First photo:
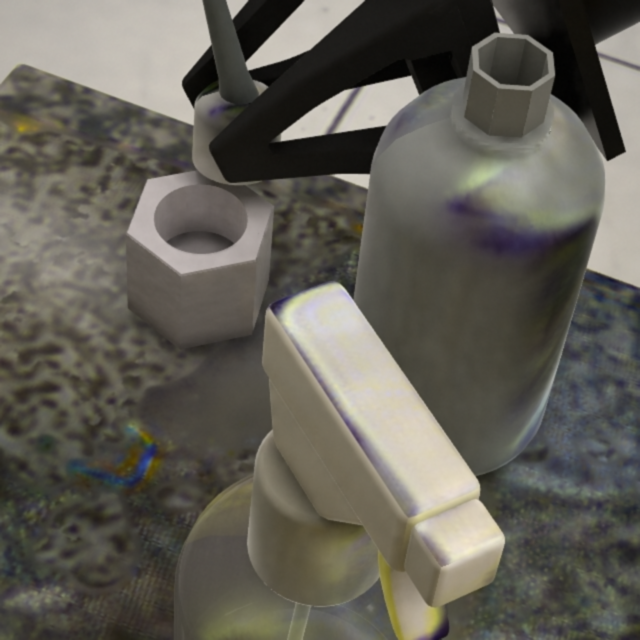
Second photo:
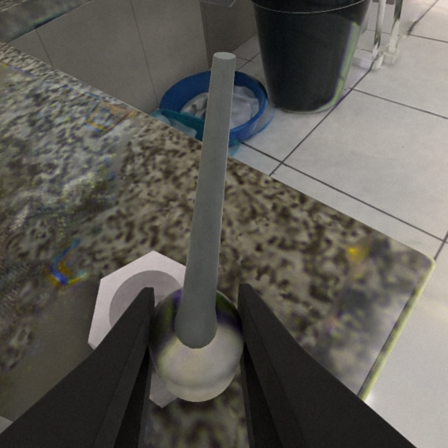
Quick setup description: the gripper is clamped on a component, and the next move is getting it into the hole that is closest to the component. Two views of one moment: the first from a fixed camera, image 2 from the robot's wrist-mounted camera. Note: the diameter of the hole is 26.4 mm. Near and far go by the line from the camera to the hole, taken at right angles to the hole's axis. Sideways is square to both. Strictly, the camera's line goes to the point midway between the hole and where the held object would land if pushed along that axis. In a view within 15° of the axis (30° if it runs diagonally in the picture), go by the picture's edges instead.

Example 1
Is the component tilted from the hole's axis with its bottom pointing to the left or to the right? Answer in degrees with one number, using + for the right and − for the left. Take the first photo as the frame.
-1

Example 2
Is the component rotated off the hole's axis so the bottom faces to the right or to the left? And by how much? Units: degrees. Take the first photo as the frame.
Left, 1 degree

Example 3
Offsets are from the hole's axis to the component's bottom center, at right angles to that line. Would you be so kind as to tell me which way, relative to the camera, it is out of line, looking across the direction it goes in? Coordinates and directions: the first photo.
Away from the camera

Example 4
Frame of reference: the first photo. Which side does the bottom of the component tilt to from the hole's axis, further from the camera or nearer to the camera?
Nearer

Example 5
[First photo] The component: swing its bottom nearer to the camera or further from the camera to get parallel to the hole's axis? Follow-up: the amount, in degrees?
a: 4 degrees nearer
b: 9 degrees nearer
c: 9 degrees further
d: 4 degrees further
c

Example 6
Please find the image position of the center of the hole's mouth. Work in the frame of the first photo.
(200, 218)

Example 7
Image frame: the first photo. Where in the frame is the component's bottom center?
(235, 158)

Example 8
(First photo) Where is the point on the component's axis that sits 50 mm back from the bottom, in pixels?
(246, 9)

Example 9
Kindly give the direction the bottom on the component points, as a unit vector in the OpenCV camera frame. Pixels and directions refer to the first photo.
[-0.09, 0.74, 0.66]

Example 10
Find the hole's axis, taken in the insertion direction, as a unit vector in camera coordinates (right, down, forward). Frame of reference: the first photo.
[-0.07, 0.63, 0.78]

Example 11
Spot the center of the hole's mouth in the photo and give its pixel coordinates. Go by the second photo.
(147, 306)

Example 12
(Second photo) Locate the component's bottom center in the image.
(195, 350)

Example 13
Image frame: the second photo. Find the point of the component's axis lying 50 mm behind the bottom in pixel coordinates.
(196, 281)

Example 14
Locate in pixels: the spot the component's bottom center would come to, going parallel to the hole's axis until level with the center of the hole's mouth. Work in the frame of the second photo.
(197, 354)

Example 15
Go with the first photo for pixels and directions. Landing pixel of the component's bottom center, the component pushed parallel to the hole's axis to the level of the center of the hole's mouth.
(235, 166)

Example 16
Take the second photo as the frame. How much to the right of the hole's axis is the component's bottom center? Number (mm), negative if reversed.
+7.6

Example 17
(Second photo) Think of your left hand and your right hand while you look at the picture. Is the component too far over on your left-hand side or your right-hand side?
It's too far over on the right-hand side.
